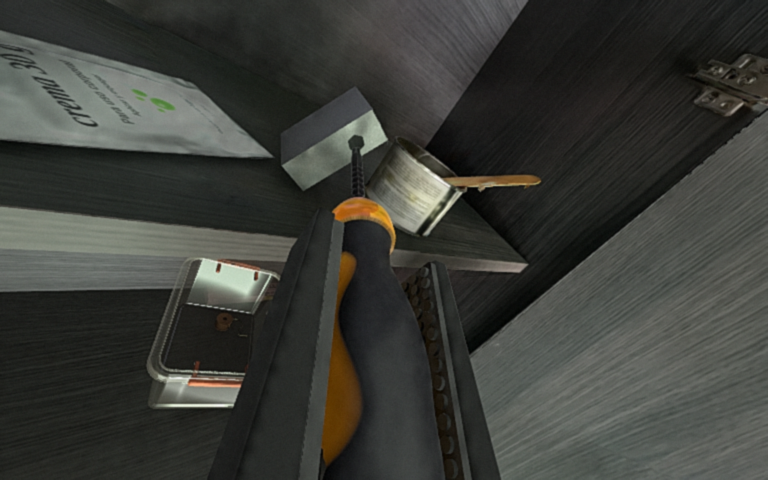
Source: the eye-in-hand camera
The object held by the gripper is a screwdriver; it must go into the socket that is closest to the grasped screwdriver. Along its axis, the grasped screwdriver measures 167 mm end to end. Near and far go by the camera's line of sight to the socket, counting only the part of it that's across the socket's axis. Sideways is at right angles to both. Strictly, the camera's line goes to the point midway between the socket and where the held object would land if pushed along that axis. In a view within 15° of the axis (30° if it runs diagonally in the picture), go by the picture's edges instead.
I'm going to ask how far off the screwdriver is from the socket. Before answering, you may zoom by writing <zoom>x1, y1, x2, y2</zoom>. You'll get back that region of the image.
<zoom>310, 80, 410, 180</zoom>
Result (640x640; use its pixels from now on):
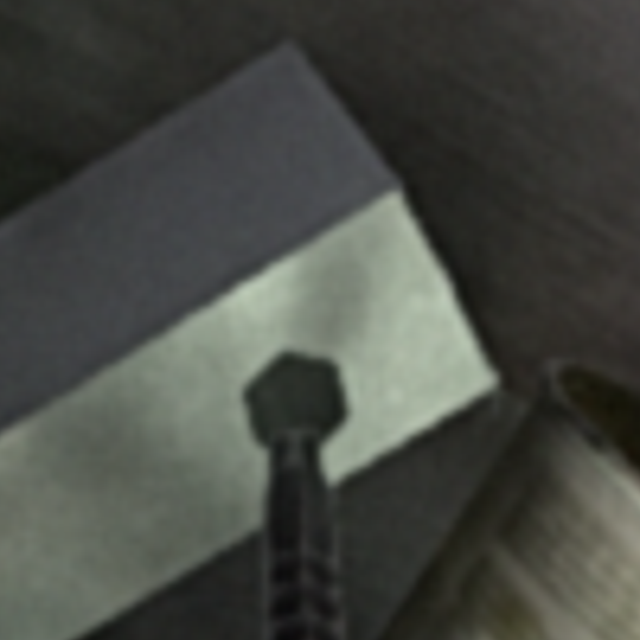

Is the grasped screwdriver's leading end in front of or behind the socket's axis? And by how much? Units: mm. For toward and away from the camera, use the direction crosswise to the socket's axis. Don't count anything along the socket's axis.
Behind, 0.3 mm
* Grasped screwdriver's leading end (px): (296, 433)
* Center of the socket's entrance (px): (296, 404)
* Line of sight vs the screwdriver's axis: 24 deg
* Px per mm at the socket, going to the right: 11.3
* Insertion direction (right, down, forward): [-0.26, -0.63, 0.73]
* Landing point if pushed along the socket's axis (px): (286, 413)
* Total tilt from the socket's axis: 10 deg
